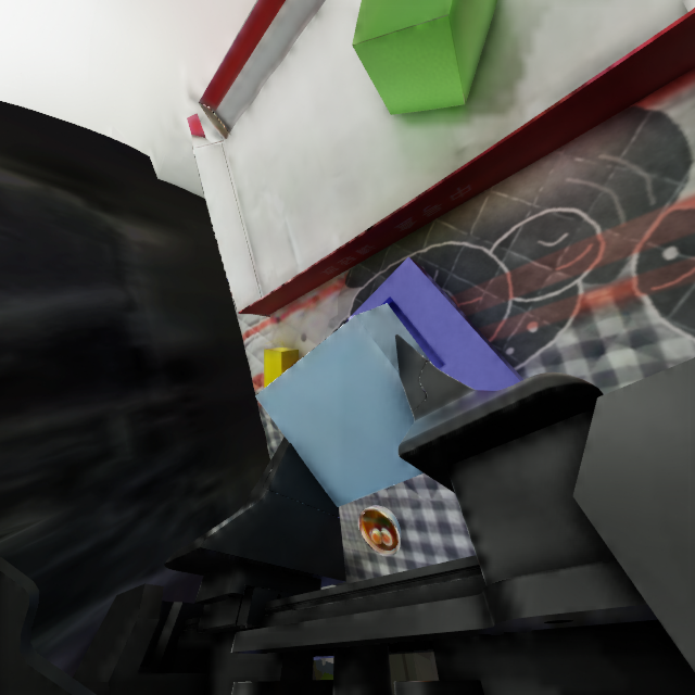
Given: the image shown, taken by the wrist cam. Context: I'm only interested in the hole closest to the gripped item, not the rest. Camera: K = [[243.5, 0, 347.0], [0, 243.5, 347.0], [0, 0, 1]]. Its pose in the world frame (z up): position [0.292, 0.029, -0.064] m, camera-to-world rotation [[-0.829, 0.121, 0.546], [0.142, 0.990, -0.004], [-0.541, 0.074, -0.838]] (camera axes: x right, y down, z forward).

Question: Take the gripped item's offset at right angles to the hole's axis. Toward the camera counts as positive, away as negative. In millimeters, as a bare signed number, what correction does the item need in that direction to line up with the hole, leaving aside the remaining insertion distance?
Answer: -11.5
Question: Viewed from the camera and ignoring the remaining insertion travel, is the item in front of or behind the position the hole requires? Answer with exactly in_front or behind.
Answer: in_front
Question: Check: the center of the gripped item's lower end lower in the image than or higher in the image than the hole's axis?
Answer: Lower
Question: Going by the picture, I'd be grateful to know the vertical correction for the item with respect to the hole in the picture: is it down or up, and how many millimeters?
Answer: Up, 10.5 mm
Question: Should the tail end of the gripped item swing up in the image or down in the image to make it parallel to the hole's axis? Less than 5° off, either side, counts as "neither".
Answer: Up
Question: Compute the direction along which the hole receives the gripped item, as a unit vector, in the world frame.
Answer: [0.00, 0.00, -1.00]
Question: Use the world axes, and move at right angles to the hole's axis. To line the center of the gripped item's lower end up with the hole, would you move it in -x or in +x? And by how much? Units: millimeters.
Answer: +x, 13.1 mm
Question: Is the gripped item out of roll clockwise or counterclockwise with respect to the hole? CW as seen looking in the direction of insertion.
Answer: Clockwise
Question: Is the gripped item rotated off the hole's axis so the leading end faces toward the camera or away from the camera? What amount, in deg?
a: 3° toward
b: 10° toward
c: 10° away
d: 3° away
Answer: c
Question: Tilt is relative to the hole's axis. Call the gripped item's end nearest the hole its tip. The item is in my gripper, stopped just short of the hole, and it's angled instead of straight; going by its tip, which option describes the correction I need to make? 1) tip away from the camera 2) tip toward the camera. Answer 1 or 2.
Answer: 2
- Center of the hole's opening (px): (385, 354)
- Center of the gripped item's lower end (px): (377, 372)
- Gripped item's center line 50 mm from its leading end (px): (352, 412)
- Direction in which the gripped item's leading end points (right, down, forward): [0.33, -0.24, 0.91]
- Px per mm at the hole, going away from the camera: 1.2
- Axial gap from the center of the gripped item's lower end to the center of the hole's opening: 42.7 mm
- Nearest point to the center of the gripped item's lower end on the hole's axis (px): (357, 361)
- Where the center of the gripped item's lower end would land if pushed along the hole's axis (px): (402, 363)
